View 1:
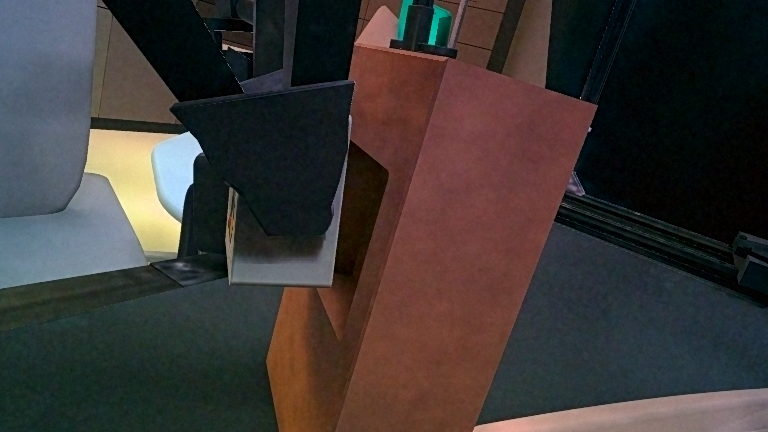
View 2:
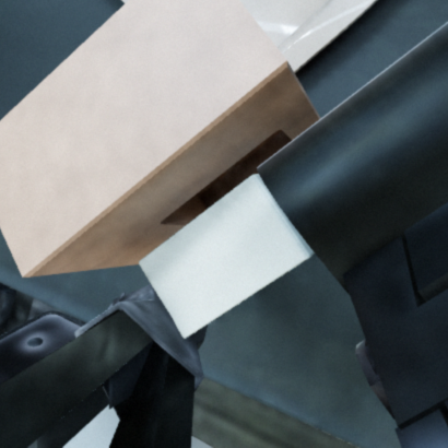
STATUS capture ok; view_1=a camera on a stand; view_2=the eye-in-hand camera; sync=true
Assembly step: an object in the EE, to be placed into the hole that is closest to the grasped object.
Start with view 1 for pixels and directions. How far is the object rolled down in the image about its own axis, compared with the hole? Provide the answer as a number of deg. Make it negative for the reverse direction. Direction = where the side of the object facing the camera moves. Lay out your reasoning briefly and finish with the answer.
Across its leading end, its midline runs from [317, 264] to [335, 112]
Matched to the hole, that would run from [315, 261] to [337, 113]
So it's rolled about 7° up in the image
So: -7

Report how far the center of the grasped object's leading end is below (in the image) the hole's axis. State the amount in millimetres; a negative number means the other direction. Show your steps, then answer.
Leading end at [326, 190], hole at [341, 228]
Gap along the axis ≈ 4.1 mm
Pushed straight in, it lands at [342, 193]
Its miss has a component of 34.5 px up in the image
Scale that way ≈ 4.16 px/mm
Offset = 34.5 / 4.16 = 8.3 mm
So: -8.3

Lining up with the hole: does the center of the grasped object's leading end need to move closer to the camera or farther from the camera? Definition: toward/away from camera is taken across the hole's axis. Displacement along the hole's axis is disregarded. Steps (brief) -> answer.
View 1: leading end at [326, 190], hole at [341, 228]
View 2: leading end at [223, 211], hole at [243, 186]
Let g be the gap along the axis, d the offset away from view 1's camera, and s the offset downward in view 1
s ≈ -8.3 mm
In view 1 it looks 5.3 mm out along the axis: 0.95 g + 0.31 d + 0.01 s = 5.3
In view 2 it looks -8.2 mm across the axis (right is positive): -0.88 d + 0.48 s = -8.2
Solving: g = 4.1 mm, d = 4.8 mm
So: closer

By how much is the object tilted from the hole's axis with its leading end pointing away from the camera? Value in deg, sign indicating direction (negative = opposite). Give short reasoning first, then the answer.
If it were straight, the object would be seen about 75° from end-on
It's seen about 78° from end-on
Its back end leans 78 - 75 = 3° farther from the camera, so its leading end points closer to the camera
So: -3
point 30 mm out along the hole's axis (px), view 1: [210, 206]
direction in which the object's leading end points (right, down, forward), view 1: [0.94, 0.07, 0.32]
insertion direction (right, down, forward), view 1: [0.91, 0.17, 0.38]
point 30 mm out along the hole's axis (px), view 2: [304, 276]
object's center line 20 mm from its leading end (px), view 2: [264, 274]
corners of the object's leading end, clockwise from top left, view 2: [134, 262], [251, 172], [295, 170], [205, 237]
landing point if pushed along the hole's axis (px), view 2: [215, 199]
